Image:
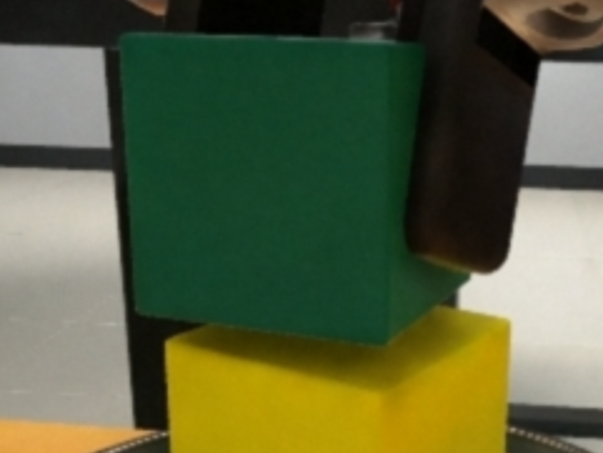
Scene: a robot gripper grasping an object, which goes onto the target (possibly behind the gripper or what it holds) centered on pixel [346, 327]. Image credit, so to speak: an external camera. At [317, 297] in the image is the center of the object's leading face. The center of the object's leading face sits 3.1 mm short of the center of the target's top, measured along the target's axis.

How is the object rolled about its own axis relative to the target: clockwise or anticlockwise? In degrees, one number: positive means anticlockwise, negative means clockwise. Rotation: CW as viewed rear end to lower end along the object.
11.4
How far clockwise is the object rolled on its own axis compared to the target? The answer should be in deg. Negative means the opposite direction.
-11.4
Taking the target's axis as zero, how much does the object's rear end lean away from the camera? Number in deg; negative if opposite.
0.9
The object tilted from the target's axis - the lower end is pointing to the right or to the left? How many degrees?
Left, 0.2°
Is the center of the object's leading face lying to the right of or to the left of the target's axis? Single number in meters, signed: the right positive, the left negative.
-0.0034
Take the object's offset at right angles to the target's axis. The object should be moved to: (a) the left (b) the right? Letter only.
b
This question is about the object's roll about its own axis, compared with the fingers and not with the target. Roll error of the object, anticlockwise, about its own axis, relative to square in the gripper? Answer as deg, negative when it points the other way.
10.6
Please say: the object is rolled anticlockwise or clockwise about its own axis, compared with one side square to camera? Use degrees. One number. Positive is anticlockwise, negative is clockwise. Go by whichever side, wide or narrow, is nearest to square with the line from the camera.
-26.2
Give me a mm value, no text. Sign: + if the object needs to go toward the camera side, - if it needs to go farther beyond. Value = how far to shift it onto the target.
1.9
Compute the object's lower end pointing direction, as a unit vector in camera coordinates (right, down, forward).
[-0.03, 0.96, 0.26]
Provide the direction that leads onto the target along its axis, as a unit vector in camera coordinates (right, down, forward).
[-0.03, 0.96, 0.28]
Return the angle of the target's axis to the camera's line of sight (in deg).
71.7°
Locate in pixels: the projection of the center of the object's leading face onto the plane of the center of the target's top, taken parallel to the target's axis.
[317, 322]
